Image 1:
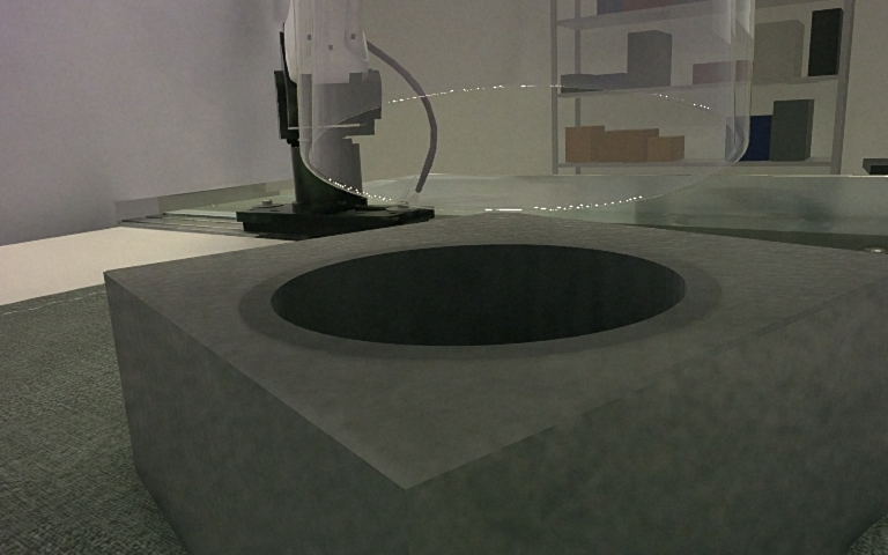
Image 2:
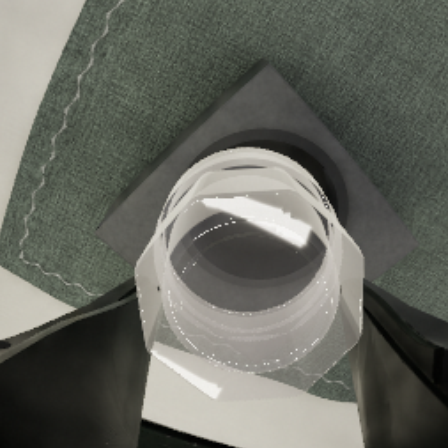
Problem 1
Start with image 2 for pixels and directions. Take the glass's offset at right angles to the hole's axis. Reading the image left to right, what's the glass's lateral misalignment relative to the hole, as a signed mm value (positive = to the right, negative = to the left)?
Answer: -9 mm

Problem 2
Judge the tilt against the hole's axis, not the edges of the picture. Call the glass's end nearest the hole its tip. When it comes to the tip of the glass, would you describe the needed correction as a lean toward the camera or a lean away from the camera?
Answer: Toward

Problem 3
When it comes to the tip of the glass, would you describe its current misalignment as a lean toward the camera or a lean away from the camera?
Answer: Away

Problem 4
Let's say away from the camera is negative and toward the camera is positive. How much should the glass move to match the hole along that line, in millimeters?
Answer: -4 mm
